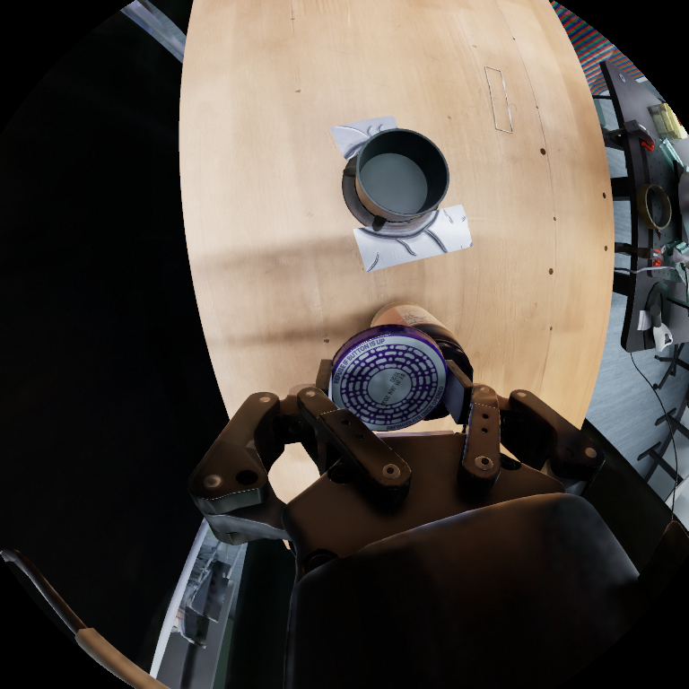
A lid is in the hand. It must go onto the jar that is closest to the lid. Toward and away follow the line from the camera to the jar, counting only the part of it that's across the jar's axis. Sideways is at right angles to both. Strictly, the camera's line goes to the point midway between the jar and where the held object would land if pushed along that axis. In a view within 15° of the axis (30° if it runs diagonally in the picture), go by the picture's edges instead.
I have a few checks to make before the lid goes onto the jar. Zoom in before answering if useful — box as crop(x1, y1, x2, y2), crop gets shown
crop(190, 190, 510, 510)
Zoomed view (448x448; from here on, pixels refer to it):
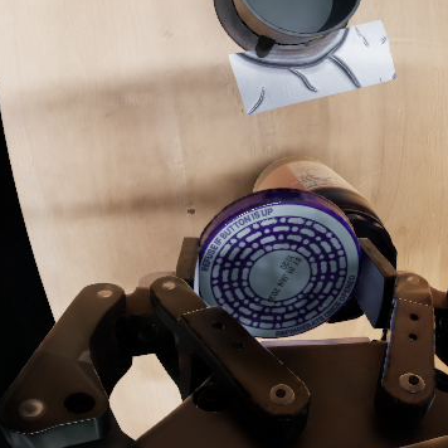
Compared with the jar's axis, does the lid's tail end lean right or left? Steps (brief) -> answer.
Leading end at (277, 264)
10 mm back along its center line: (280, 279)
If it were straight, that would be at (281, 276)
The difference has a component of 1.6 px left
At about 2.63 px/mm, that's 1.6 / 2.63 = 0.6 mm
Its tail end leans asin(0.6 / 10) = 3° that way, so its leading end points right
Answer: left
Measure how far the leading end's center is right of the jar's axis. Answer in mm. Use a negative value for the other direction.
-24.8
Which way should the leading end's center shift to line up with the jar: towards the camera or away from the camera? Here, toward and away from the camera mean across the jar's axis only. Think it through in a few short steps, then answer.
Leading end at (277, 264), jar at (344, 274)
Gap along the axis ≈ 25.8 mm
Pushed straight on, it lands at (268, 239)
Its miss has a component of 66.2 px towards the camera
Scale that way ≈ 1.81 px/mm
Offset = 66.2 / 1.81 = 36.6 mm
Answer: away
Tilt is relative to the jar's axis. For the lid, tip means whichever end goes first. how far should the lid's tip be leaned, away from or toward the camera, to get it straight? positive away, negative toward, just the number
+6°
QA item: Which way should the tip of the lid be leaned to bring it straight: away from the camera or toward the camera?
The tip should be leaned 6° away from the camera.
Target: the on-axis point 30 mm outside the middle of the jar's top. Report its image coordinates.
(364, 307)
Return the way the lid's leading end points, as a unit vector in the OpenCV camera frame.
[0.00, -0.45, 0.89]
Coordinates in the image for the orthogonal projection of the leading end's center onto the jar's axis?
(361, 302)
